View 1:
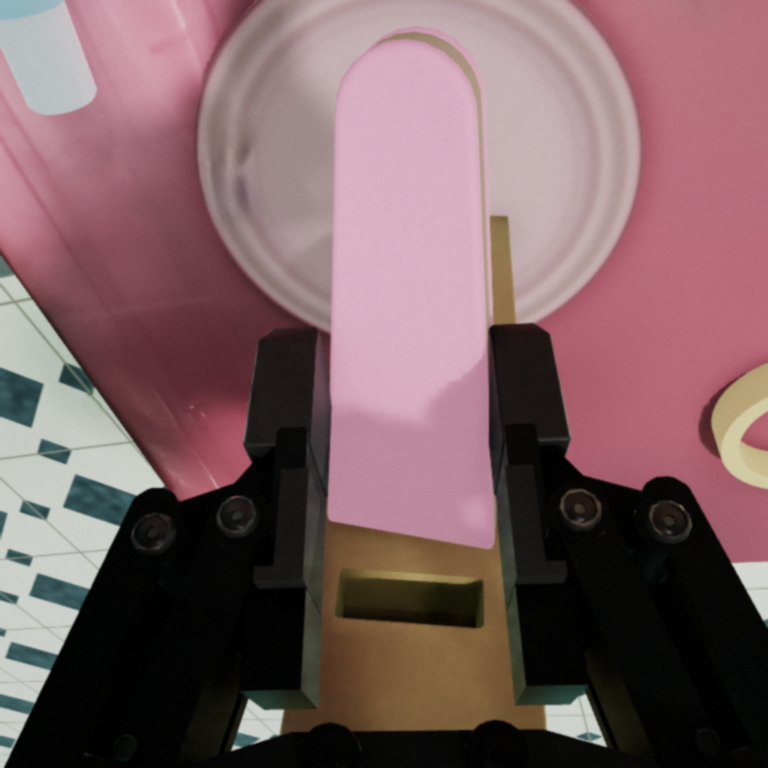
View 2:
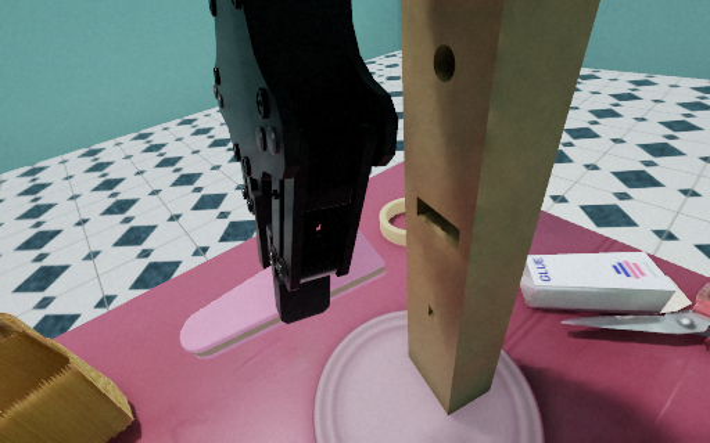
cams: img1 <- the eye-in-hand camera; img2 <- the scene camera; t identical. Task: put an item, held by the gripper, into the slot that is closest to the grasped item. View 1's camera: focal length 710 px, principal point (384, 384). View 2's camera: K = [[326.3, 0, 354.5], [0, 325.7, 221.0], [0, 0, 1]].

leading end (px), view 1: (413, 517)
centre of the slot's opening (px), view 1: (410, 597)
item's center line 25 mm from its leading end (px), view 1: (414, 412)
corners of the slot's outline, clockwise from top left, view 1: (340, 567), (483, 578), (484, 628), (334, 617)
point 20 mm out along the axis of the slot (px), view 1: (412, 549)
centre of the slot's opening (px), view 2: (436, 221)
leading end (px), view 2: (367, 244)
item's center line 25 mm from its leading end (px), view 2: (316, 272)
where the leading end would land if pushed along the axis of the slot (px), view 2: (436, 216)
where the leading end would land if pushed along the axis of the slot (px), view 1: (408, 610)

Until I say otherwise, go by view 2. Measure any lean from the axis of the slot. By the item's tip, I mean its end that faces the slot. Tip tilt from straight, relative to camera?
4° toward the camera.

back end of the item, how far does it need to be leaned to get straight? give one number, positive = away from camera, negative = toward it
-4°

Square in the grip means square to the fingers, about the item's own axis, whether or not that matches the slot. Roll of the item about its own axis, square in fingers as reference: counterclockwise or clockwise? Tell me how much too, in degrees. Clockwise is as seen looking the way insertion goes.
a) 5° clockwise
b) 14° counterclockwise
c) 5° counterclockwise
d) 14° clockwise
d

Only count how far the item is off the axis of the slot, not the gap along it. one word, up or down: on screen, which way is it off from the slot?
up

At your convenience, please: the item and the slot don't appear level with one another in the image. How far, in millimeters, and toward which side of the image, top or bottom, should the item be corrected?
Toward the bottom, 2.2 mm

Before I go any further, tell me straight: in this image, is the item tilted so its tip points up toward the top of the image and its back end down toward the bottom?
Yes

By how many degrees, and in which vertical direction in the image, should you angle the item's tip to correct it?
7° down

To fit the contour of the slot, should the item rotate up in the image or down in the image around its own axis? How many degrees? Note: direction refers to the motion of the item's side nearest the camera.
up, 10°

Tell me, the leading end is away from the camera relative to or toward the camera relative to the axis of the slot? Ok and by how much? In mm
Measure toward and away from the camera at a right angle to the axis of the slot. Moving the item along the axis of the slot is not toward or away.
toward, 2.3 mm
